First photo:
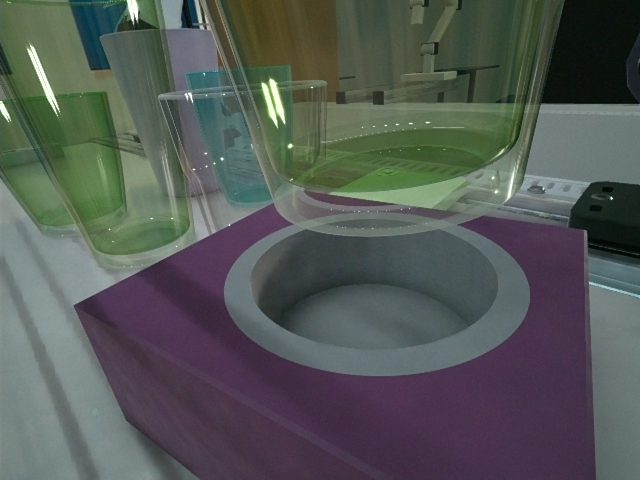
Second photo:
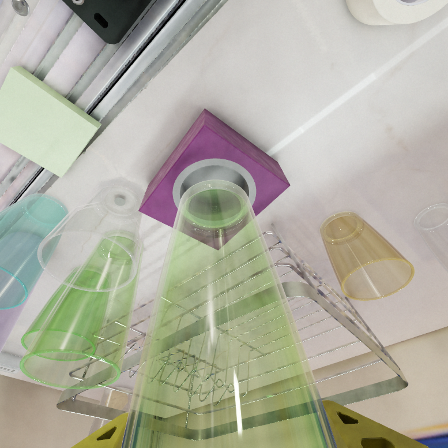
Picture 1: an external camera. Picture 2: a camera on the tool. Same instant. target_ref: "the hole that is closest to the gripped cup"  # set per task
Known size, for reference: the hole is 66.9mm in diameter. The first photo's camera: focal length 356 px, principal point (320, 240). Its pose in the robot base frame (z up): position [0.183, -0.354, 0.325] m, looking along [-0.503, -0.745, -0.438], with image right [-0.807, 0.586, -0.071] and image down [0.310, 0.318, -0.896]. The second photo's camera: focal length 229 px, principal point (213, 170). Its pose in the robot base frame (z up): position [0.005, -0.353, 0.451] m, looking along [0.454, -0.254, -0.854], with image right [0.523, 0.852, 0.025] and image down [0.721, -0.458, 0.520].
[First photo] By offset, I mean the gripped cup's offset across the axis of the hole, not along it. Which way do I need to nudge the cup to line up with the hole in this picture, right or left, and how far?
Left, 6 mm
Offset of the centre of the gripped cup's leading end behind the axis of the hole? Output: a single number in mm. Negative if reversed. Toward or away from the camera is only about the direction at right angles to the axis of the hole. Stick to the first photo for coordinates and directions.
2
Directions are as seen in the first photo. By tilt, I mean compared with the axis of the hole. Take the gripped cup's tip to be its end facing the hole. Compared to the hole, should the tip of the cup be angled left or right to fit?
Left.
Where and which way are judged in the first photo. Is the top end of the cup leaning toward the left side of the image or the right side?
Left side
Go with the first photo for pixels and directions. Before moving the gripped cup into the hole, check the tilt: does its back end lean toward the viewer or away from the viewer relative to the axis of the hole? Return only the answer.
toward
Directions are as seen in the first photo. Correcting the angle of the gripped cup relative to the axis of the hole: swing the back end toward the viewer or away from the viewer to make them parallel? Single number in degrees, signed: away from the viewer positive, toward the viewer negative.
2
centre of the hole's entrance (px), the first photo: (368, 265)
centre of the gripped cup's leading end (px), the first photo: (389, 184)
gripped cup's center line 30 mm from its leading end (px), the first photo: (379, 55)
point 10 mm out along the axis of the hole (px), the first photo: (367, 233)
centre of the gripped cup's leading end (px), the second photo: (214, 205)
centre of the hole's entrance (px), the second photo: (214, 195)
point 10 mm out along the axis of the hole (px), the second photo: (214, 201)
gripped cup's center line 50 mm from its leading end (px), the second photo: (217, 257)
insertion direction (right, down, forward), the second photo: [-0.03, -0.52, 0.85]
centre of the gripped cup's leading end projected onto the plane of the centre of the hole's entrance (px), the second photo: (213, 190)
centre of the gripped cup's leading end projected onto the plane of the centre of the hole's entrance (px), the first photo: (388, 261)
